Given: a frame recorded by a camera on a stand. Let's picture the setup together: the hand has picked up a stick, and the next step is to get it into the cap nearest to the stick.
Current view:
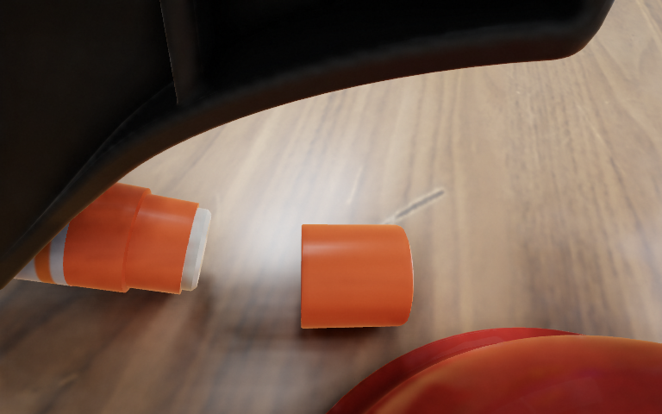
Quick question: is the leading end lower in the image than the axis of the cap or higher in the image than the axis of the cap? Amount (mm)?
6.5 mm higher

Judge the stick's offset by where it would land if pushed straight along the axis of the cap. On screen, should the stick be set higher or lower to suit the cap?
lower

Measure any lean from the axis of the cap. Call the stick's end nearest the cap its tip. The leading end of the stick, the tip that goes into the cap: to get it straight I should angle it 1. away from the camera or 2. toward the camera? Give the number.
2

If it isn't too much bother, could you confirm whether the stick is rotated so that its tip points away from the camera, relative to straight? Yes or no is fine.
Yes

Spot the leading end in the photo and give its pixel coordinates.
(204, 250)

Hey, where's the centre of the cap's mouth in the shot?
(301, 275)

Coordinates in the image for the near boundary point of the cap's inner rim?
(301, 276)

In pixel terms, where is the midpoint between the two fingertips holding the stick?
(11, 235)

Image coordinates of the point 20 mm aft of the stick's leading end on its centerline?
(120, 236)

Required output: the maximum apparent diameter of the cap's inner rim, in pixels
94

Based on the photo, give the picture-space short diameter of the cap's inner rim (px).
0

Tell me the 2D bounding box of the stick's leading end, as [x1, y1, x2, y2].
[195, 210, 212, 291]

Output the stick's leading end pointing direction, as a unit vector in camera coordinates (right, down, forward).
[0.95, 0.19, 0.25]

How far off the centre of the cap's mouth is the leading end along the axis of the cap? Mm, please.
24.8 mm

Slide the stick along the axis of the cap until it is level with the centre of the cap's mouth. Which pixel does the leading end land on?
(301, 249)

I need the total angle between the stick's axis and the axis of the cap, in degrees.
15
